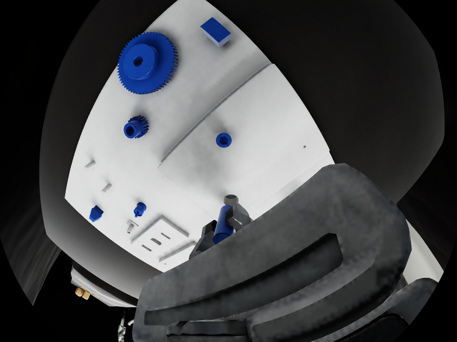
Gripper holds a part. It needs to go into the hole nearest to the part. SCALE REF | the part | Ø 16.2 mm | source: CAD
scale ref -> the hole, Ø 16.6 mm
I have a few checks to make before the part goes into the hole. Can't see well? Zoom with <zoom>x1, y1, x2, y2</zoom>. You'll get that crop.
<zoom>160, 160, 260, 260</zoom>
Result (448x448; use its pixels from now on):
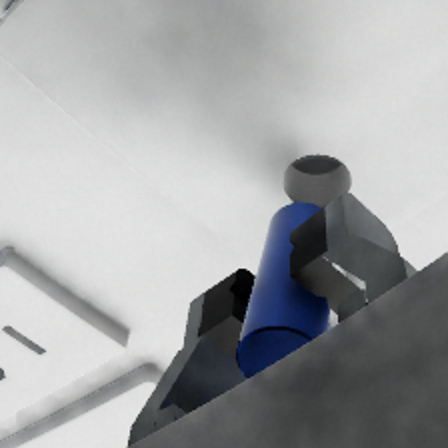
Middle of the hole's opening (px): (316, 182)
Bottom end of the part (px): (302, 231)
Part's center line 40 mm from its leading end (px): (285, 332)
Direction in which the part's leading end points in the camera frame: [0.08, -0.27, 0.96]
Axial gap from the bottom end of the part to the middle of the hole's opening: 10.8 mm
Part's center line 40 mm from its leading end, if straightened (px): (302, 363)

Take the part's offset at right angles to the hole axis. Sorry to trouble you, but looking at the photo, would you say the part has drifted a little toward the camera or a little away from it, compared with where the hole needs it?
away

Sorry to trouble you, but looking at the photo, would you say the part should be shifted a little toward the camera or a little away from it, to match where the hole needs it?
toward

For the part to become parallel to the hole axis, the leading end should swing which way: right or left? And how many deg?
Left, 5°

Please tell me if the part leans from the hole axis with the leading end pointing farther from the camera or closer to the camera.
Farther

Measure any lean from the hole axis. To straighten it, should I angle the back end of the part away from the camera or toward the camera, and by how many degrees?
Away from the camera, 13 degrees
